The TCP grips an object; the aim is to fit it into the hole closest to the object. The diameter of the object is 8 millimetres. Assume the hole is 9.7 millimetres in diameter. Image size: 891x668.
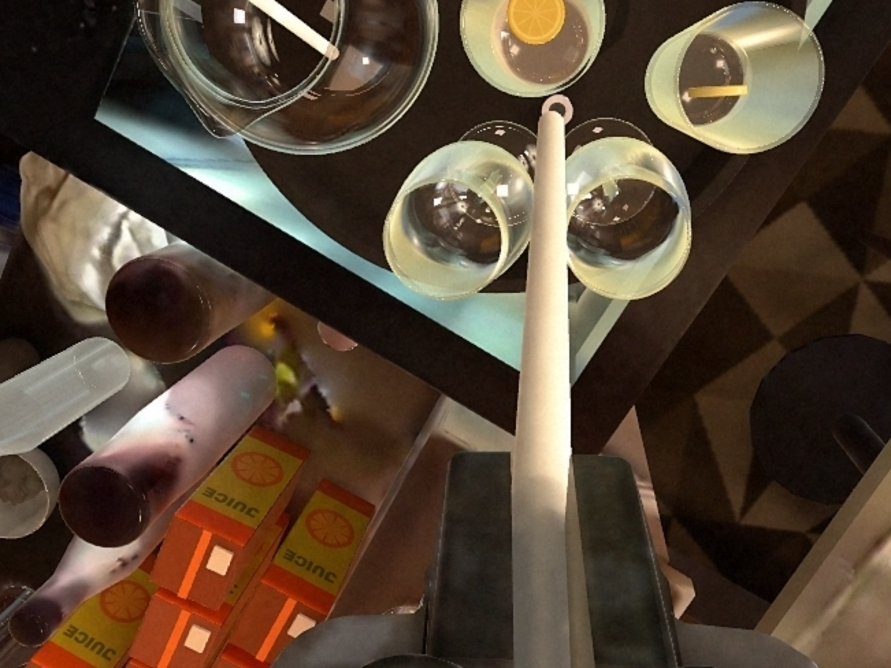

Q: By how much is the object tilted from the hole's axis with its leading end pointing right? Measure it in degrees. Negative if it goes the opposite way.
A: -0.6

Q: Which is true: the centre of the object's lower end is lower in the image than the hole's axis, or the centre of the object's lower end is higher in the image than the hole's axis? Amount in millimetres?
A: higher, 1.5 mm

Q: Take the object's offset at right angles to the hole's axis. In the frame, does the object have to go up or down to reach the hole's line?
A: It has to go down in the frame.

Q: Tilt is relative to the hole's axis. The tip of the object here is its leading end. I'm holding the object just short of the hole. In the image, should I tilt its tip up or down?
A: Down

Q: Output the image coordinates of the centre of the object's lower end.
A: (551, 123)

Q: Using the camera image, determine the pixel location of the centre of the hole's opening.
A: (557, 111)

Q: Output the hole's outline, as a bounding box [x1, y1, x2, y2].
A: [548, 102, 566, 120]

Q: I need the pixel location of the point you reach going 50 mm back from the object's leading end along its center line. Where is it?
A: (549, 179)

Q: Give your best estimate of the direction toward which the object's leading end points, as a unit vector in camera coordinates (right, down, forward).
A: [0.08, -0.49, 0.87]

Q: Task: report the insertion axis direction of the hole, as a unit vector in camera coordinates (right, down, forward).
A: [0.09, -0.26, 0.96]

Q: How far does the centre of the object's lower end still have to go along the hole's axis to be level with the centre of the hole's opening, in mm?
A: Can't tell exactly from nearly end-on: roughly 175 to 222 mm. A side view would settle it.

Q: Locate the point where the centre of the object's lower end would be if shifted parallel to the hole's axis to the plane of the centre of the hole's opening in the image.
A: (556, 108)

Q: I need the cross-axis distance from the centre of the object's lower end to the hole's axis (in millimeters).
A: 1.6 mm
